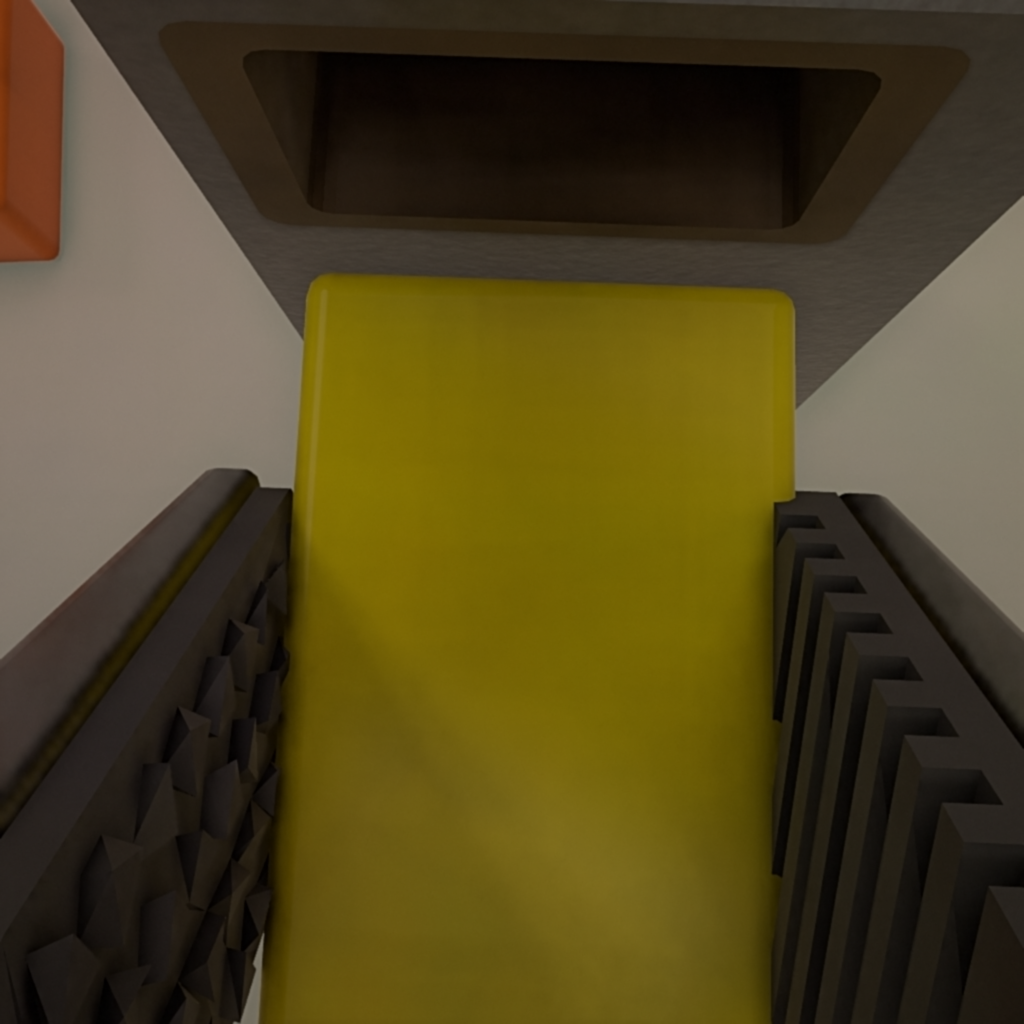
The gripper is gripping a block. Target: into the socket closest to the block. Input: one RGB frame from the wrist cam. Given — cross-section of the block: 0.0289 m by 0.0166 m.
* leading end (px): (547, 319)
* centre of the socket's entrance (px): (555, 153)
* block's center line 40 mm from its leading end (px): (525, 960)
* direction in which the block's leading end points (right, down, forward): [0.04, -0.99, 0.15]
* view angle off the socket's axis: 64°
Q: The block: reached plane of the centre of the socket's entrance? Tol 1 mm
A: no
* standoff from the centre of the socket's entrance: 6.7 mm
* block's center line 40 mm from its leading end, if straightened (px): (521, 958)
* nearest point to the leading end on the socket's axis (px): (551, 265)
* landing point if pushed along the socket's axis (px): (551, 221)
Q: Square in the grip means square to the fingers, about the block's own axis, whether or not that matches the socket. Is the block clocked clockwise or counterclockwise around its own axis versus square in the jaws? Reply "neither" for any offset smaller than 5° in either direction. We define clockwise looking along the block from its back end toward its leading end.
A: neither
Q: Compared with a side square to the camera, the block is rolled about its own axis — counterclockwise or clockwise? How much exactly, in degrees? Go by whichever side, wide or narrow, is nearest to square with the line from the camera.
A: clockwise, 1°
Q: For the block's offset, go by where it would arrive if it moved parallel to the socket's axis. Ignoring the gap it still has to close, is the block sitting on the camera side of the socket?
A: No
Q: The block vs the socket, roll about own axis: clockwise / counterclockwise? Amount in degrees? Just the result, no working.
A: clockwise, 1°
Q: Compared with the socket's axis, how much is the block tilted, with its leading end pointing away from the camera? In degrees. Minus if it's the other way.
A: 1
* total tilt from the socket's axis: 1°
